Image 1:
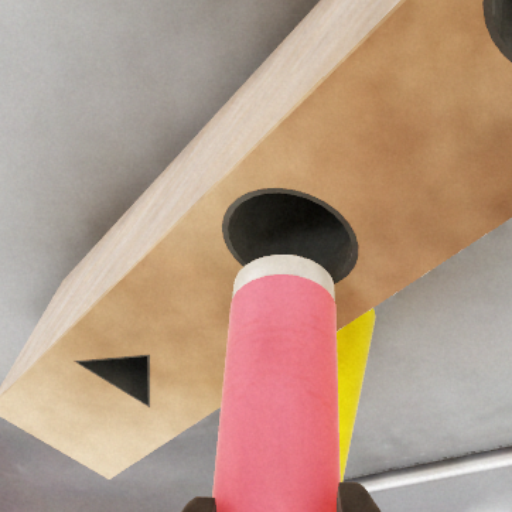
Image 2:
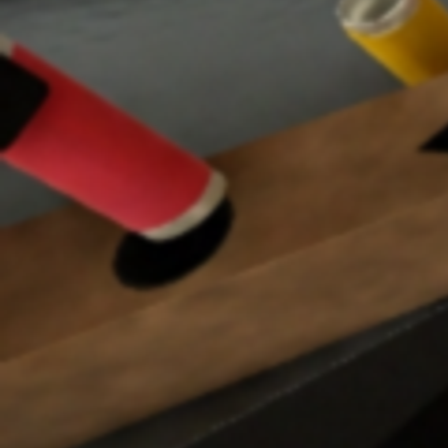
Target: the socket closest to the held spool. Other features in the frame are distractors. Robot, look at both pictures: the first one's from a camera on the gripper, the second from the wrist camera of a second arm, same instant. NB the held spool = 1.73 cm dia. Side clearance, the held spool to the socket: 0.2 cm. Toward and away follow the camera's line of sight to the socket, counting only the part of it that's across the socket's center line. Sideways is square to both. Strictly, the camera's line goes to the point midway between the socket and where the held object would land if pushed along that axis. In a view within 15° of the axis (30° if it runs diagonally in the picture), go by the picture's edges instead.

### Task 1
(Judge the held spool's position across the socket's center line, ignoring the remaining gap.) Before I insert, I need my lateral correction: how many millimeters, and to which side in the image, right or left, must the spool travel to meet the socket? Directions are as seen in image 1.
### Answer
2 mm, left

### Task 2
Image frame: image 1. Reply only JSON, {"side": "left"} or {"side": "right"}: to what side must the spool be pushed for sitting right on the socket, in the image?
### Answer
{"side": "left"}

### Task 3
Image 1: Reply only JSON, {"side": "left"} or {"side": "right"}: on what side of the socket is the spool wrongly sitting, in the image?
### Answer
{"side": "right"}

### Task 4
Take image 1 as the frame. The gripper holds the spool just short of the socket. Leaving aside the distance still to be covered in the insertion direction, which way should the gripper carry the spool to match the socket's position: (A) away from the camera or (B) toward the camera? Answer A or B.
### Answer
B

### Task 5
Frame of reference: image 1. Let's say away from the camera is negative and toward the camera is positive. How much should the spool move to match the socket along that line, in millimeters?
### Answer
+6 mm

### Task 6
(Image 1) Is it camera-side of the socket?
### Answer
No.

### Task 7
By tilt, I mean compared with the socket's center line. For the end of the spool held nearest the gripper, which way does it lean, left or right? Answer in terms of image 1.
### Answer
right
